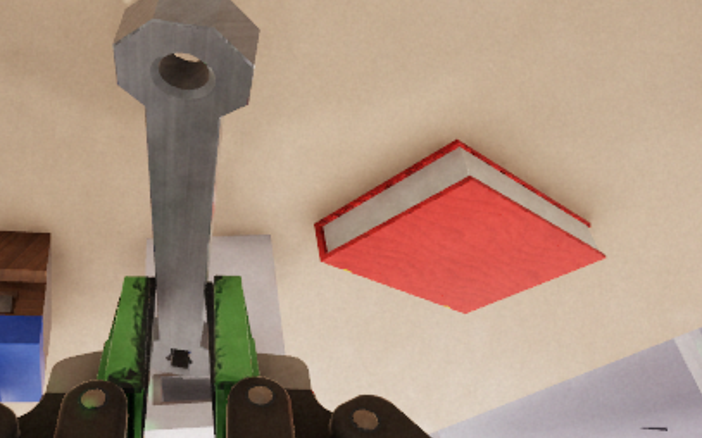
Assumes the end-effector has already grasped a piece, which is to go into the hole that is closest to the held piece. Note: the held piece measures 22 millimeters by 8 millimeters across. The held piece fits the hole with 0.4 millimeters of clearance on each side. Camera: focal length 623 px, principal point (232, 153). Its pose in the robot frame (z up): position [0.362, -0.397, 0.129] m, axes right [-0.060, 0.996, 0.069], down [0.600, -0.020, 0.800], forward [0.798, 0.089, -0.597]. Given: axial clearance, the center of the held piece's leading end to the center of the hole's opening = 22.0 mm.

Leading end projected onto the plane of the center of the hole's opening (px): (181, 382)
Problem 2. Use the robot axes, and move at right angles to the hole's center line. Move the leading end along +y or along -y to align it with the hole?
+y
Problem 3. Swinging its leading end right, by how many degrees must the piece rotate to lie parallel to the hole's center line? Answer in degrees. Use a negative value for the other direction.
1
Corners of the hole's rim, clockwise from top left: (160, 376), (223, 373), (224, 398), (160, 402)
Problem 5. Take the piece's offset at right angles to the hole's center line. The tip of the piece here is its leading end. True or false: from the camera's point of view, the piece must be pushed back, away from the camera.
False
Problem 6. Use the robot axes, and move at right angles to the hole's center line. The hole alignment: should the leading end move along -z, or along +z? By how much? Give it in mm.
+z, 1.8 mm
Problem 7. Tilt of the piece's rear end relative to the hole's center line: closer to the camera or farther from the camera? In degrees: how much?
Closer, 1 degree
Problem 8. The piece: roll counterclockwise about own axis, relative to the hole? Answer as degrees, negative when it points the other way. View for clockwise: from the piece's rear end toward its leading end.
-12
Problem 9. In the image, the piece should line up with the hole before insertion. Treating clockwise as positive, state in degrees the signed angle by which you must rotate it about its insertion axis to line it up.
-12°
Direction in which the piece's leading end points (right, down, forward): [-0.07, 0.59, 0.81]
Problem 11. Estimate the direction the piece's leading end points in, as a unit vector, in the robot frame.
[1.00, -0.01, -0.02]
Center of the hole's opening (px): (192, 387)
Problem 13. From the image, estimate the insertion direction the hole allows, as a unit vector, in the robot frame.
[1.00, 0.00, 0.00]
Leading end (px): (181, 362)
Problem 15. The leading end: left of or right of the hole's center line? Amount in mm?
Left, 3.8 mm
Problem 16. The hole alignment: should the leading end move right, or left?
Right
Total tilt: 1 degree
